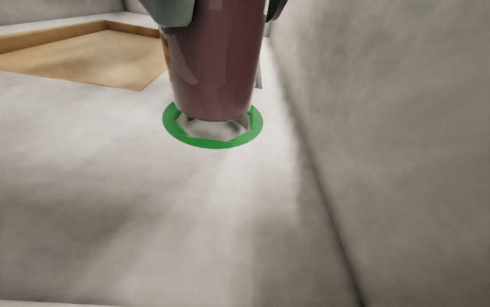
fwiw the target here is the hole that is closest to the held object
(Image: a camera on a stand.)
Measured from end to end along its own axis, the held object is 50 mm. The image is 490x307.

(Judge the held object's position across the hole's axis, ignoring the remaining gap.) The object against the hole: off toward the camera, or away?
toward the camera
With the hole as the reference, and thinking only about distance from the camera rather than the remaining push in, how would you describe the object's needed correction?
Further from the camera
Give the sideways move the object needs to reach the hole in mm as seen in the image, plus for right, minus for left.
+0.7 mm
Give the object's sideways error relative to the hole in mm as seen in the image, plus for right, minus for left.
-0.7 mm
